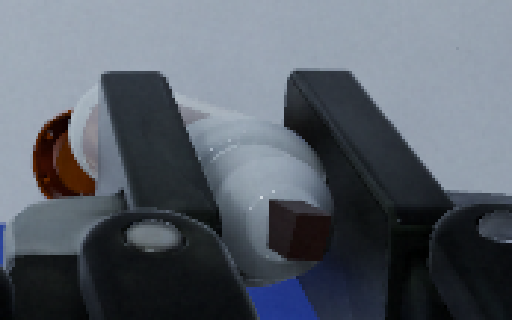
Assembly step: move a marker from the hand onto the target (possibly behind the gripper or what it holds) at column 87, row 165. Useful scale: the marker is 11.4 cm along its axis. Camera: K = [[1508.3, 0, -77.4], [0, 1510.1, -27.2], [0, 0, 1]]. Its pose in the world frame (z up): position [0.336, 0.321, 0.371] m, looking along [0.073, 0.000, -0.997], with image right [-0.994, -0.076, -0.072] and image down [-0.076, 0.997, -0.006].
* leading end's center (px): [122, 132]
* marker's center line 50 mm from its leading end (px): [179, 164]
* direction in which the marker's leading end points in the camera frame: [-0.01, 0.02, 1.00]

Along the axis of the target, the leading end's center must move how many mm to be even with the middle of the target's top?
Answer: Hard to tell from nearly end-on: roughly 1 to 27 mm. A side view would settle it.
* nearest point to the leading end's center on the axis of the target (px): [88, 168]
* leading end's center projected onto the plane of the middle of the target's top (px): [121, 129]

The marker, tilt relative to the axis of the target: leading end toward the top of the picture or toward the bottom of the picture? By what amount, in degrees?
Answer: down, 1°

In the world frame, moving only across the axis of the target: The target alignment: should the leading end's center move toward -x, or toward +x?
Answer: +x

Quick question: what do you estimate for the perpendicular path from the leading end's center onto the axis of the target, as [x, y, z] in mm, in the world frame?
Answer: [5.1, 6.3, 0.0]

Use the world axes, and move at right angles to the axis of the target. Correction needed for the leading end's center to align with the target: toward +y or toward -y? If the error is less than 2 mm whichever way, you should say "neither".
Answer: +y

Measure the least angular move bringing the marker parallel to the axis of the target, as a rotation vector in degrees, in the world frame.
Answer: [-1, 5, 0]

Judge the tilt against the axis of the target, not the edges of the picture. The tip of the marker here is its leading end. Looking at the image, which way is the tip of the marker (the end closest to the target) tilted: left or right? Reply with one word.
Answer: left

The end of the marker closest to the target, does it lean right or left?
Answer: It leans left.

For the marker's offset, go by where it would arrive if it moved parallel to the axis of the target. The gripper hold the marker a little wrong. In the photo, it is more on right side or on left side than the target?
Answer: Right side

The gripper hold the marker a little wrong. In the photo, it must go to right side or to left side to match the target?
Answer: Left side

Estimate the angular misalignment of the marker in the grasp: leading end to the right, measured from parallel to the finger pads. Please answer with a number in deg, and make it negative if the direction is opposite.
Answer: -1

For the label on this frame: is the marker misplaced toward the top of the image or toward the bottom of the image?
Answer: Top

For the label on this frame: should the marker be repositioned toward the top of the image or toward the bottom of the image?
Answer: Bottom
